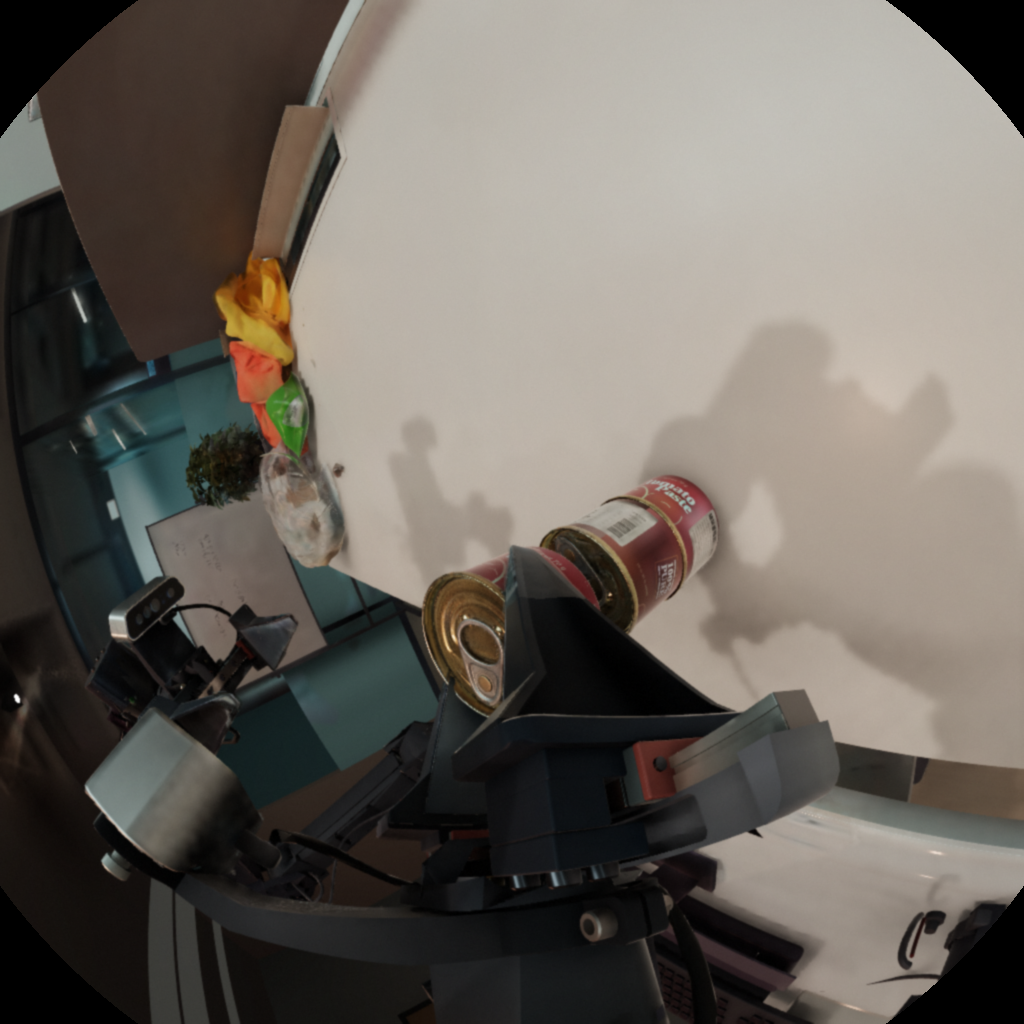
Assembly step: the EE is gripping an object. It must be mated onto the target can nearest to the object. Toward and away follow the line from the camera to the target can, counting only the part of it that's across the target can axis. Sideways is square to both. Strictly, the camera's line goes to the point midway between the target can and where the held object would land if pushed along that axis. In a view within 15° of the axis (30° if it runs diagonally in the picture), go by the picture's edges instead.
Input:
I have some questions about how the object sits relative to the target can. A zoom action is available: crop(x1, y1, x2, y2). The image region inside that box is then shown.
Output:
crop(450, 480, 720, 750)
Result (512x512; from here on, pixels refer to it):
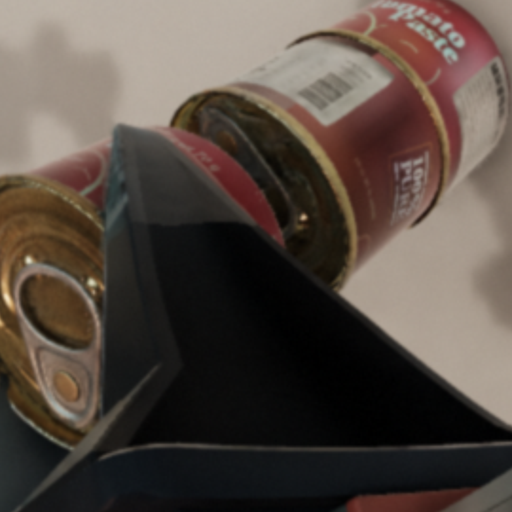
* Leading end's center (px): [182, 248]
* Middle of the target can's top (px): [249, 206]
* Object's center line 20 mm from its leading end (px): [119, 287]
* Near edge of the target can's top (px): [318, 159]
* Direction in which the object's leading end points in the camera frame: [0.65, -0.20, 0.73]
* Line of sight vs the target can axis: 54.2°
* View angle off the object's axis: 44.0°
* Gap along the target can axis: 19.6 mm
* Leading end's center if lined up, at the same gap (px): [184, 250]
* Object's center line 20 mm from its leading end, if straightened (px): [107, 296]
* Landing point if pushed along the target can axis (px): [248, 204]
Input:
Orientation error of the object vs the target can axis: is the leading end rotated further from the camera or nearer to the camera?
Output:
Further
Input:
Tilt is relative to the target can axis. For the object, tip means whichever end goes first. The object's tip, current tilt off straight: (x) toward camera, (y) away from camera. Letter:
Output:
y
